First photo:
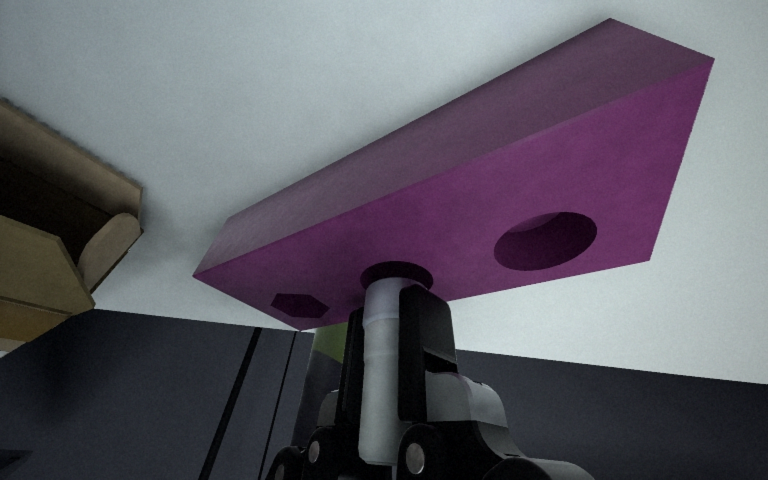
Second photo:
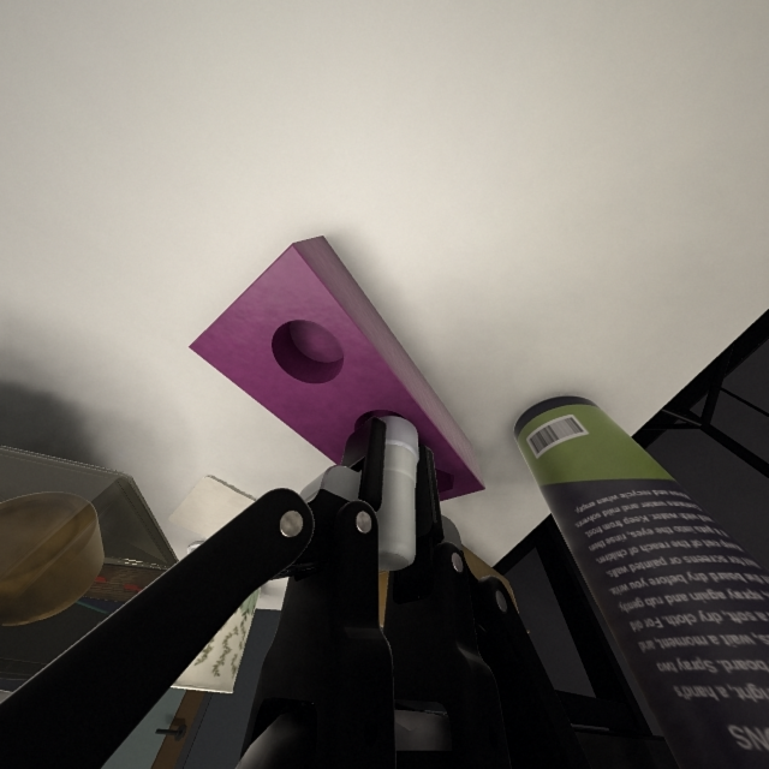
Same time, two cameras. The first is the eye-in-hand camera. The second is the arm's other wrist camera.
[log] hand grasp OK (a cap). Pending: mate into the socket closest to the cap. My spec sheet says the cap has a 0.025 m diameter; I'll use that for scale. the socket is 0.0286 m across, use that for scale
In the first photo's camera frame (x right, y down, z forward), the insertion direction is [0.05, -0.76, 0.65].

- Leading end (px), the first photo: (397, 293)
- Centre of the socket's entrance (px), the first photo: (396, 282)
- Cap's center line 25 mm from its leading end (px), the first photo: (395, 360)
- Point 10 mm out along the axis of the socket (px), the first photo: (396, 305)
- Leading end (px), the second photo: (391, 434)
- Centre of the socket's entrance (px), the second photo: (382, 431)
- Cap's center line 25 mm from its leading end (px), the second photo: (388, 482)
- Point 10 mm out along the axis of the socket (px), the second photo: (381, 447)
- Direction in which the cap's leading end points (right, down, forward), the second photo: [0.07, -0.60, 0.80]
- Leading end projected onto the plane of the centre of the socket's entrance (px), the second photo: (391, 430)
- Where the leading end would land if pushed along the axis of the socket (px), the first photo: (397, 288)
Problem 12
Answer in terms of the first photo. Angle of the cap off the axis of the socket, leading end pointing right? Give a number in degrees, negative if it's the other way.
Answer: 1
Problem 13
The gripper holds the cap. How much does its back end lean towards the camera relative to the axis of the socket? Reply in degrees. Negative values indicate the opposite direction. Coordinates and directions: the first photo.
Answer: 0
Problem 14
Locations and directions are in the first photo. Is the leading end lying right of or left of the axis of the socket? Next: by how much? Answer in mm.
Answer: 0.5 mm right
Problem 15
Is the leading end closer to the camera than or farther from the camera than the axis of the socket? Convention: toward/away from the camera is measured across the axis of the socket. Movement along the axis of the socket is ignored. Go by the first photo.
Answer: Farther
